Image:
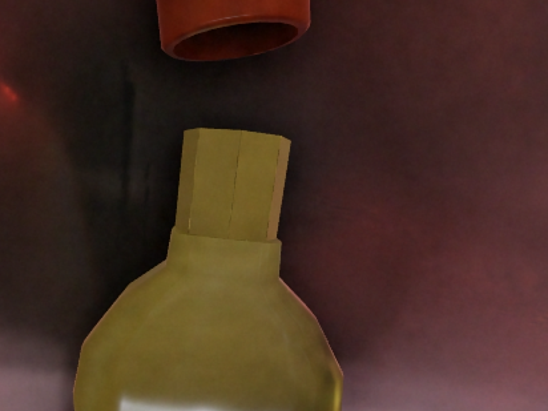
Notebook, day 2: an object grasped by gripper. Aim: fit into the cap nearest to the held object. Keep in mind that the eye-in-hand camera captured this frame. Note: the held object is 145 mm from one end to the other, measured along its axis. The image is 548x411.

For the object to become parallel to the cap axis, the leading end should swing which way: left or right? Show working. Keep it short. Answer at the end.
Leading end at (237, 135)
30 mm back along its center line: (213, 326)
If it were straight, that would be at (250, 326)
The difference has a component of 36.9 px left
At about 6.1 px/mm, that's 36.9 / 6.1 = 6.0 mm
Its tail end leans asin(6.0 / 30) = 12° that way, so its leading end points right
So: left
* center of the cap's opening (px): (234, 43)
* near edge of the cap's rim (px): (233, 24)
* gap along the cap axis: 12.1 mm
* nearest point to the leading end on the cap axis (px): (241, 134)
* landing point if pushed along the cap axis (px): (231, 46)
